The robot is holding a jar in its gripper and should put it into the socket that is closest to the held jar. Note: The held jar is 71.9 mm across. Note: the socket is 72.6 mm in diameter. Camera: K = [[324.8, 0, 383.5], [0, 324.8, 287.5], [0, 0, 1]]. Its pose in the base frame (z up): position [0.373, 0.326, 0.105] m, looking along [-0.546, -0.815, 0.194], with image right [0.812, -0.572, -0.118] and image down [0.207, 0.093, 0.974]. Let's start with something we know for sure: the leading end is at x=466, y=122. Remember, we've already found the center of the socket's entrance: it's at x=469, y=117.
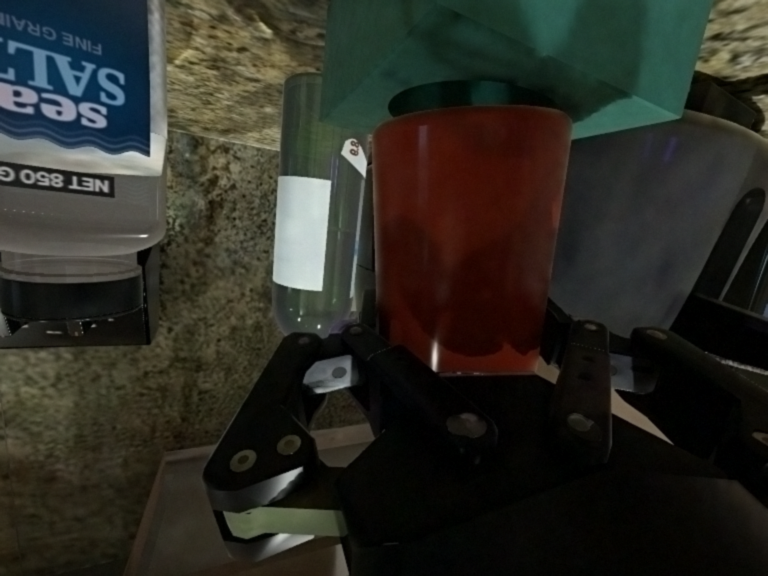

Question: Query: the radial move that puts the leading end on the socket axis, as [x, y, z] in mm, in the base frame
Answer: [-8.2, -21.4, 0.0]
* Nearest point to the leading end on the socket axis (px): x=466, y=139
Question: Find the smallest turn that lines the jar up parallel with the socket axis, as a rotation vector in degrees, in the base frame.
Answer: [-11, -2, 0]
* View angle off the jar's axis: 82°
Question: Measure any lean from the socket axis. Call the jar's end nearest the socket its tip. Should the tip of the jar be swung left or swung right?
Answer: It should be swung right.
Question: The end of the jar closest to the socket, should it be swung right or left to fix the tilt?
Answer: It should be swung right.
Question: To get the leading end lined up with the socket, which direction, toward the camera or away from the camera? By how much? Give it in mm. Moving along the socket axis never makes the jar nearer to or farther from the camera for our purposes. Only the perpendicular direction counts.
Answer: Away, 22.9 mm
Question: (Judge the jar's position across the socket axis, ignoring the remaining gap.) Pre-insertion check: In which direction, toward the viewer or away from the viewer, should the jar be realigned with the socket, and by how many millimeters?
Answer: Away from the viewer, 22.9 mm
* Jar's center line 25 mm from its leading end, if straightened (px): x=455, y=190
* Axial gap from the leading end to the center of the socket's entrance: 9.1 mm
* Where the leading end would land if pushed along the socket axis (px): x=470, y=96
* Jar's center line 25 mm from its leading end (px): x=462, y=191
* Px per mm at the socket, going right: 2.3
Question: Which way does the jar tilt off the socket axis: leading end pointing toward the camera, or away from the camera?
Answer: Toward
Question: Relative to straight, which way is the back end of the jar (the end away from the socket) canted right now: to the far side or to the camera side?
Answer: Far side
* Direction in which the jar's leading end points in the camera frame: [-0.02, -0.95, -0.32]
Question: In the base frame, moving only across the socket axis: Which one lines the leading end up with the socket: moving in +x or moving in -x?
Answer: -x
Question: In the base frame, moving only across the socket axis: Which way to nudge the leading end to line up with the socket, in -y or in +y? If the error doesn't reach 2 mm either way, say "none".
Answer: -y
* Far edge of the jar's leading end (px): x=463, y=133
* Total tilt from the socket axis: 11°
